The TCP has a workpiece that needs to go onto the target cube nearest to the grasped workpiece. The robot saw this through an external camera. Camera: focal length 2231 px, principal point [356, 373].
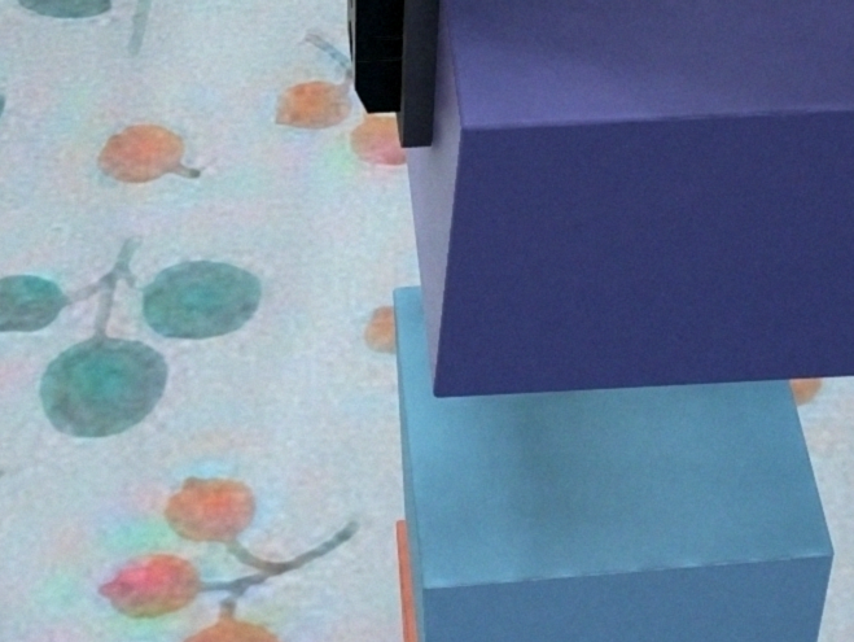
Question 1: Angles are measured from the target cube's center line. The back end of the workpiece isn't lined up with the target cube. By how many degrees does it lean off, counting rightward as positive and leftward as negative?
+6°

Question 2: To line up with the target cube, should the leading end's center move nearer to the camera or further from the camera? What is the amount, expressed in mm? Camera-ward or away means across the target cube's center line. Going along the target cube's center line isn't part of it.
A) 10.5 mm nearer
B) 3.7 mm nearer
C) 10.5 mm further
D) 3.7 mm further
A

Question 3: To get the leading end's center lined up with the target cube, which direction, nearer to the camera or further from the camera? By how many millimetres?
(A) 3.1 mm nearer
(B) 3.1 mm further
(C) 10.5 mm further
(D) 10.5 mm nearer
D

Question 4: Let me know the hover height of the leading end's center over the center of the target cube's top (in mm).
40.8

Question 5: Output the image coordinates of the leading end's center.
[623, 207]

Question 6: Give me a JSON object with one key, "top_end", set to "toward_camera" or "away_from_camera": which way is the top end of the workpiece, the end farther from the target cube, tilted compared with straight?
{"top_end": "toward_camera"}

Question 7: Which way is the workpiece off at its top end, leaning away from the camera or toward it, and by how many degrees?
Toward the camera, 9°

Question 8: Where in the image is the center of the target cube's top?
[600, 411]

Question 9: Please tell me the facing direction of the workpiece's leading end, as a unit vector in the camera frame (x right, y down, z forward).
[-0.03, 0.52, 0.85]

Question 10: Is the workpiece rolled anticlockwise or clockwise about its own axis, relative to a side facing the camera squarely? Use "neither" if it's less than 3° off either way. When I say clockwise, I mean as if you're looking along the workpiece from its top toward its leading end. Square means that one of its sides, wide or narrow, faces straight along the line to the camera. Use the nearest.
Anticlockwise

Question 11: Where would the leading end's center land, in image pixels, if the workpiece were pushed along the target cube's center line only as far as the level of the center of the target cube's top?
[615, 368]
